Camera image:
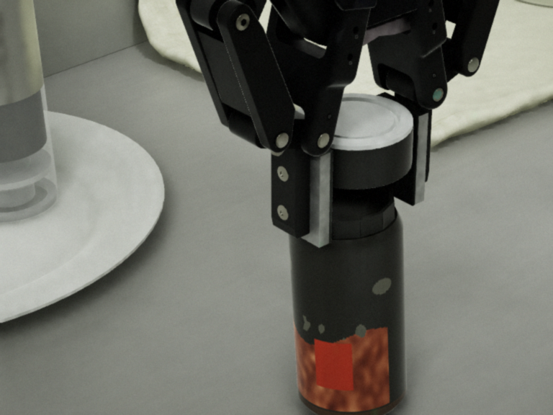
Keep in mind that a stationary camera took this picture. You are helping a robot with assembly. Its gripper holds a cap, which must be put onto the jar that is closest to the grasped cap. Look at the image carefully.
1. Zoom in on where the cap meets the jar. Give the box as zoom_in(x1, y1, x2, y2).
zoom_in(260, 60, 460, 260)
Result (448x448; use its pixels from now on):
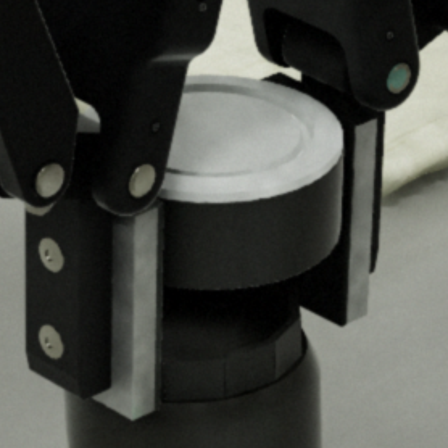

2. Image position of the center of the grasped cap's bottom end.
(207, 226)

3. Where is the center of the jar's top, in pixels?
(188, 308)

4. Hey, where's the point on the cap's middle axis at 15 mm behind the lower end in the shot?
(209, 140)

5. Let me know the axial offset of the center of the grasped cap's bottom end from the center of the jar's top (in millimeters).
12.8 mm

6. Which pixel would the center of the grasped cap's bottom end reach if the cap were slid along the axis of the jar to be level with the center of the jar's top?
(210, 299)

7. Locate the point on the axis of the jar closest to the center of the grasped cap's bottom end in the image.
(185, 235)

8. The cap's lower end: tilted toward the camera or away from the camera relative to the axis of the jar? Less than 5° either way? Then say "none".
none

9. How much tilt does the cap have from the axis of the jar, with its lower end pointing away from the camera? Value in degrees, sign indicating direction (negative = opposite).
2

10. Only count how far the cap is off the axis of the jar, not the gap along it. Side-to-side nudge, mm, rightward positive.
-3.5 mm

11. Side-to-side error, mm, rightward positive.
3.5 mm

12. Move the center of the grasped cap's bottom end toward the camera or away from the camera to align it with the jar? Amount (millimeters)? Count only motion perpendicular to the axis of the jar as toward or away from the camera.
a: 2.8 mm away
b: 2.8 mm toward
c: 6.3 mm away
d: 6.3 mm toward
b

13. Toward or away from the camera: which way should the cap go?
Toward the camera

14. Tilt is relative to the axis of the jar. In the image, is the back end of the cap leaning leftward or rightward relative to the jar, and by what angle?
Rightward, 3°
